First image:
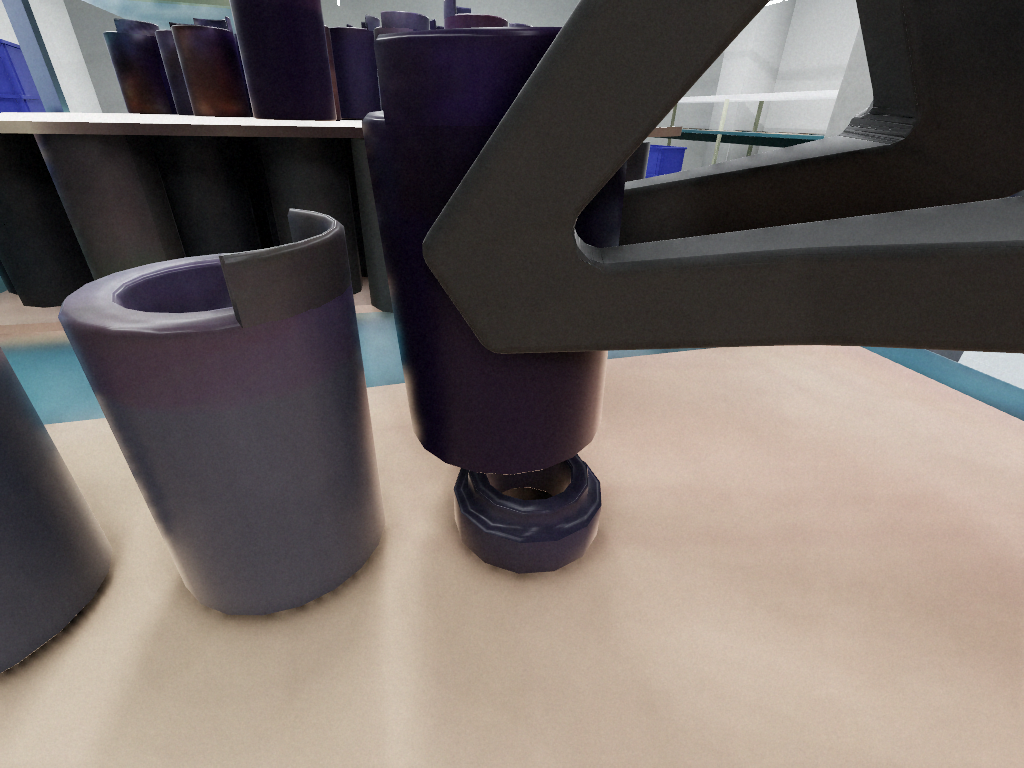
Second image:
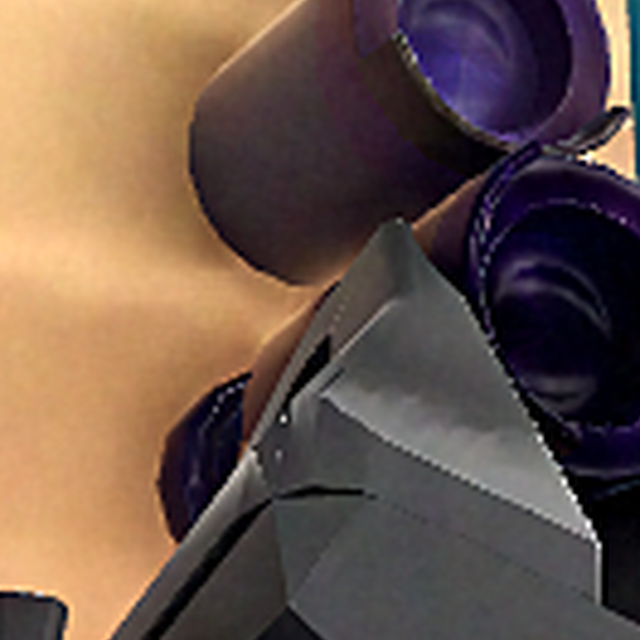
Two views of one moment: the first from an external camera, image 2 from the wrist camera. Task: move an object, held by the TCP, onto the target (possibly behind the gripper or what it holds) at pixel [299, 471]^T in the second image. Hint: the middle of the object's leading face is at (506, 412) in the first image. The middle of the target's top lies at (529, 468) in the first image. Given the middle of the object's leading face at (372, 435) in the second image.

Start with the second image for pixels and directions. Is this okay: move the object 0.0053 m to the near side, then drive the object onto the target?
Not yet. Swing the object's tail end 4 degrees toward the bottom of the picture, pivoting on its leading end. Then make that move, and guide it straight on.
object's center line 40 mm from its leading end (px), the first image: (497, 139)
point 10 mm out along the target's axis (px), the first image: (532, 418)
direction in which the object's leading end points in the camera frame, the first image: [0.02, 0.84, 0.53]
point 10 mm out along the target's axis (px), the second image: (340, 455)
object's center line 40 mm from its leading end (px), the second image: (566, 324)
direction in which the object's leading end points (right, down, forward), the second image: [-0.38, 0.28, 0.88]
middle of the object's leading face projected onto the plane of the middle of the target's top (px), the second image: (336, 449)
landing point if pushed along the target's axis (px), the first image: (505, 455)
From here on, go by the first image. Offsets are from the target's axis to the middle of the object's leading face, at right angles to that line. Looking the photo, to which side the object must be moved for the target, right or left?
Right
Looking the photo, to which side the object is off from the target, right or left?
Left
